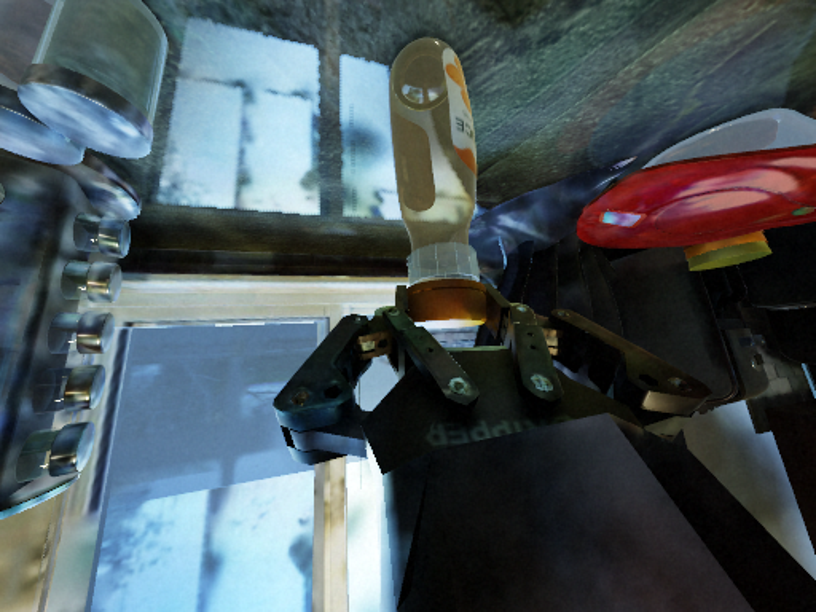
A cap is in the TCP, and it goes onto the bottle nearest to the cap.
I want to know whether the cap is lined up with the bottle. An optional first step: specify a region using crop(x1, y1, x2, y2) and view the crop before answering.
crop(370, 200, 530, 360)
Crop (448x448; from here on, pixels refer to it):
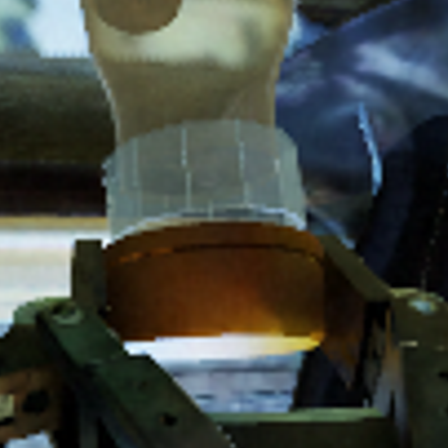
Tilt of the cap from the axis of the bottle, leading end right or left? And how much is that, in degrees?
right, 3°
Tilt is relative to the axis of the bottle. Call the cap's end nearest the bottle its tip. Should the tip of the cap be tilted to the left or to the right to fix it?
The tip should be tilted to the left.
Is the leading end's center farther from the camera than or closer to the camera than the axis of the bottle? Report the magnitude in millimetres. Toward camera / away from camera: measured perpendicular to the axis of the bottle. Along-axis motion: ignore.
Hard to tell from this view: probably between 9 mm closer and 8 mm farther. I'd look again from closer, or from another side.
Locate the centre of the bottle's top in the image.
[204, 239]
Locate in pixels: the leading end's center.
[205, 253]
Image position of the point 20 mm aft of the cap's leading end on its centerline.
[209, 334]
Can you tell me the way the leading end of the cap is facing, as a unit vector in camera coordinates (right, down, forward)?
[-0.02, -0.98, 0.20]
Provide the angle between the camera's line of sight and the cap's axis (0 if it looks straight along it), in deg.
75°
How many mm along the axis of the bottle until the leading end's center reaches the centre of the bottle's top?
4 mm
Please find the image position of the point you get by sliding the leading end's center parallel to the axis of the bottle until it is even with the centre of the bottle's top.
[204, 239]
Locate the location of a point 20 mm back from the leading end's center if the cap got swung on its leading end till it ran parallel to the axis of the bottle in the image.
[214, 334]
